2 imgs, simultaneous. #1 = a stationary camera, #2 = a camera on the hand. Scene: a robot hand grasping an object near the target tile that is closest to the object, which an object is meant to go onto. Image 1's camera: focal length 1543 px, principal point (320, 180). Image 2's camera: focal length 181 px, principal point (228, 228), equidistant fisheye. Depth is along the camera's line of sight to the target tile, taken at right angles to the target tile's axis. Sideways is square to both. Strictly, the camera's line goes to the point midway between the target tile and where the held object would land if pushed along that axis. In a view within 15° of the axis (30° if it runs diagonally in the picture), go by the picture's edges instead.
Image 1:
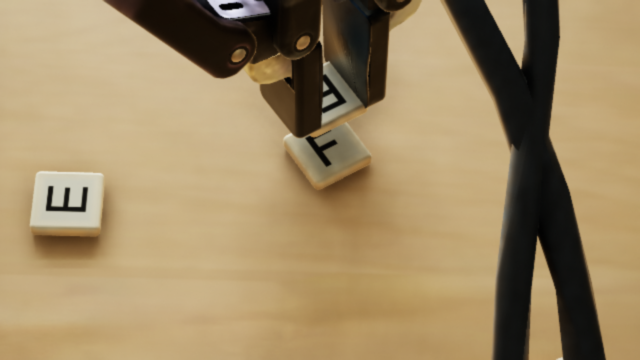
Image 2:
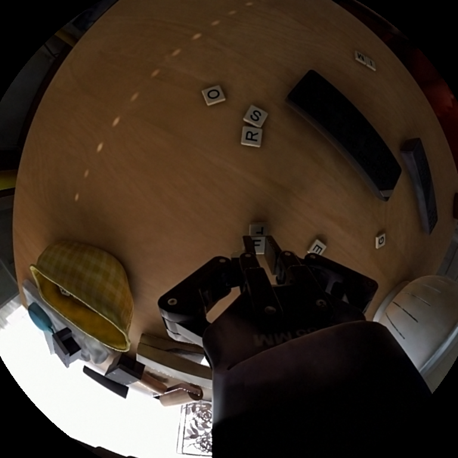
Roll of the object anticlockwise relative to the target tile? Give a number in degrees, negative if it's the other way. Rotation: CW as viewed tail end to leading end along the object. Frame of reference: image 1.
-0.5

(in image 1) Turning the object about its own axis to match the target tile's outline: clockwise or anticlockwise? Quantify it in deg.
anticlockwise, 0.5°

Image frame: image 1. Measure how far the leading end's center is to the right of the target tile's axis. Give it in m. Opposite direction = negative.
-0.002

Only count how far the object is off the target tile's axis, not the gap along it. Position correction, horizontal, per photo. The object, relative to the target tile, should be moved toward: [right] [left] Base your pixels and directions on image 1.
Right

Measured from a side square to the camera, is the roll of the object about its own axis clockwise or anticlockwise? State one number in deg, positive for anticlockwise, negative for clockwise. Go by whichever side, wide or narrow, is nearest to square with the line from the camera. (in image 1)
35.6

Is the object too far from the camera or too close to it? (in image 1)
Too far from the camera, by 10 mm.

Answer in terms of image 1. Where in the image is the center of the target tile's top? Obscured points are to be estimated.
(327, 146)

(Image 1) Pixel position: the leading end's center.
(323, 102)

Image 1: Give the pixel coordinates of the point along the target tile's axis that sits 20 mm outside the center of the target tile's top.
(331, 105)

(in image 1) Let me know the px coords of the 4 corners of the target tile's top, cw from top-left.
(281, 136), (337, 108), (374, 156), (317, 185)

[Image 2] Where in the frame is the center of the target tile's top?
(259, 232)

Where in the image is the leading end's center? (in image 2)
(256, 243)

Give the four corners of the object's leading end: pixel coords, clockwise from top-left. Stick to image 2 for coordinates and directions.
(246, 234), (266, 234), (264, 252), (246, 252)

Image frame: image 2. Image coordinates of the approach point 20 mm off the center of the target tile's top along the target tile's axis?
(263, 239)

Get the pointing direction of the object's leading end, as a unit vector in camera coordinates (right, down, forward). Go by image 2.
[-0.04, -0.28, 0.96]

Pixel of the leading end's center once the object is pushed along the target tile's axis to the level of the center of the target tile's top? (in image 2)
(254, 241)

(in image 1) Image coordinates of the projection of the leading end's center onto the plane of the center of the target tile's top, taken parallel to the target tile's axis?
(322, 116)
